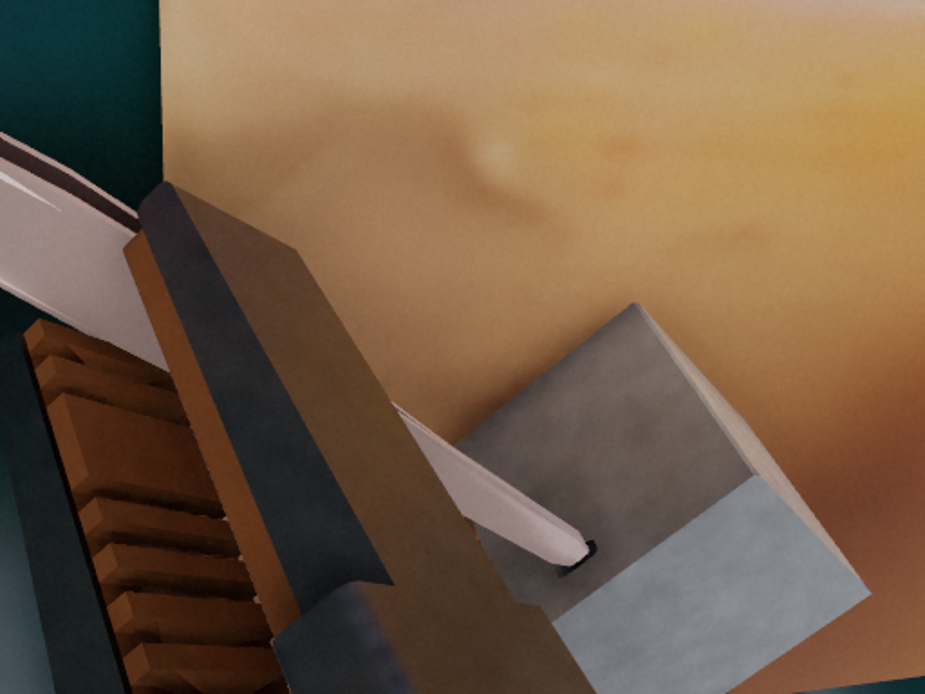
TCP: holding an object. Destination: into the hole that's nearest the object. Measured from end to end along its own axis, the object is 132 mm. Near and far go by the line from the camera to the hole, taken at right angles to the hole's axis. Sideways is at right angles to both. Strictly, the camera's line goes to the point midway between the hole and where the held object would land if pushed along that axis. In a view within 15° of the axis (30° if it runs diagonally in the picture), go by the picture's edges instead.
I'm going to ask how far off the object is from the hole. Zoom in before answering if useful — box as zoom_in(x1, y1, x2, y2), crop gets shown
zoom_in(430, 400, 710, 680)
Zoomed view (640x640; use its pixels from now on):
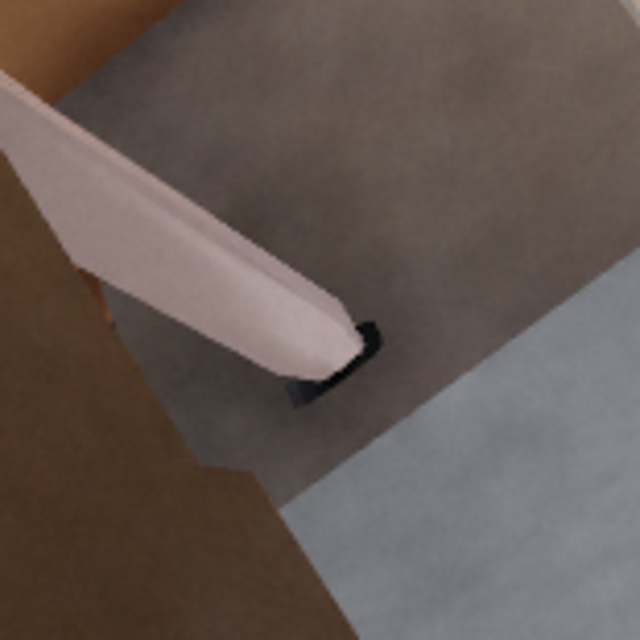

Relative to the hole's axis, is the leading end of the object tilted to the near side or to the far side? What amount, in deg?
Far side, 4°

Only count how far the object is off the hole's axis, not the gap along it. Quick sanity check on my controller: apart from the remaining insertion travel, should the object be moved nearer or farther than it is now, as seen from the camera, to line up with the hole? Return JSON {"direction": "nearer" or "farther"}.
{"direction": "farther"}

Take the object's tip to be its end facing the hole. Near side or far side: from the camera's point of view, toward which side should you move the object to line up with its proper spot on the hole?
Far side
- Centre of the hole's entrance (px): [333, 364]
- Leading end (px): [336, 354]
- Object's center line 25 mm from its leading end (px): [72, 194]
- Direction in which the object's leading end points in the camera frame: [0.61, 0.46, 0.65]
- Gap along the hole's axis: 3.7 mm
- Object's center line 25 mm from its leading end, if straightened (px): [73, 150]
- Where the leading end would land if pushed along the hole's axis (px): [370, 380]
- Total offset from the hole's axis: 3.1 mm
